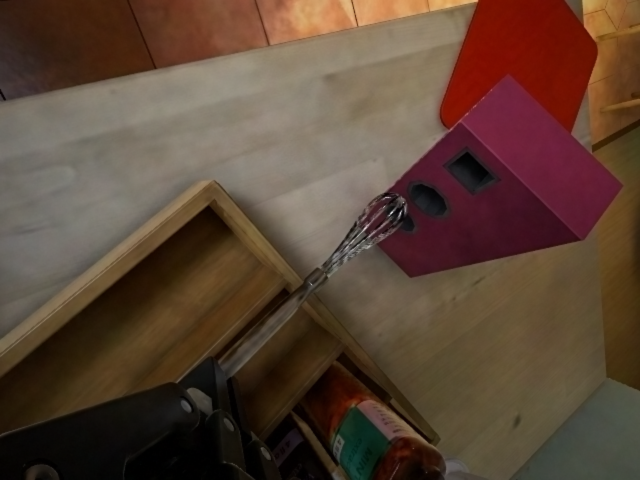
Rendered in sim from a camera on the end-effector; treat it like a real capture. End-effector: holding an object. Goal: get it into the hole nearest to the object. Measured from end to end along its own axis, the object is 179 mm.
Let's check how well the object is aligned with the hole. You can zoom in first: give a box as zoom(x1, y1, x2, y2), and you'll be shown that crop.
zoom(300, 110, 500, 310)
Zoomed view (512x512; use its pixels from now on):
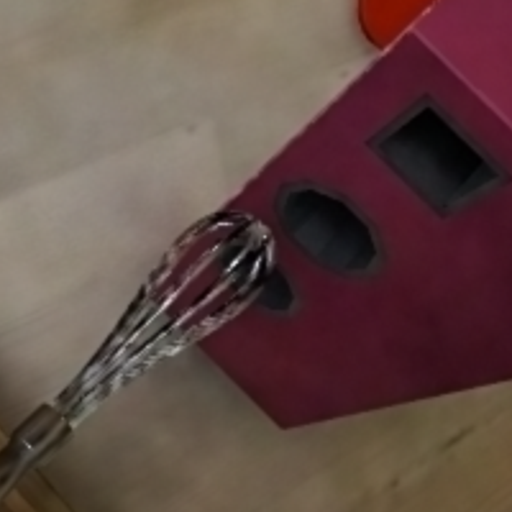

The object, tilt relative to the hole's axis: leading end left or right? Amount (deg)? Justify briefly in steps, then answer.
Leading end at (259,226)
50 mm back along its center line: (79,400)
If it were straight, that would be at (85,405)
The difference has a component of 7.7 px left
At about 5.53 px/mm, that's 7.7 / 5.53 = 1.4 mm
Its rear end leans asin(1.4 / 50) = 2° that way, so its leading end points right
So: 2° right

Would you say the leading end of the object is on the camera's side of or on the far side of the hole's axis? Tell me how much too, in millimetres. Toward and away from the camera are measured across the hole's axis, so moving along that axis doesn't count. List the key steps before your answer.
Leading end at (259,226), hole at (327,231)
Gap along the axis ≈ 11.7 mm
Pushed straight in, it lands at (296,188)
Its miss has a component of 11.4 px towards the camera
Scale that way ≈ 2.75 px/mm
Offset = 11.4 / 2.75 = 4.1 mm
So: 4.1 mm to the camera's side
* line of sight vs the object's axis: 62°
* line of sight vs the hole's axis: 59°
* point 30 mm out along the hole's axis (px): (232,331)
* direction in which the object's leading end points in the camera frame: [0.71, -0.66, 0.24]
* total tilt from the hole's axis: 2°
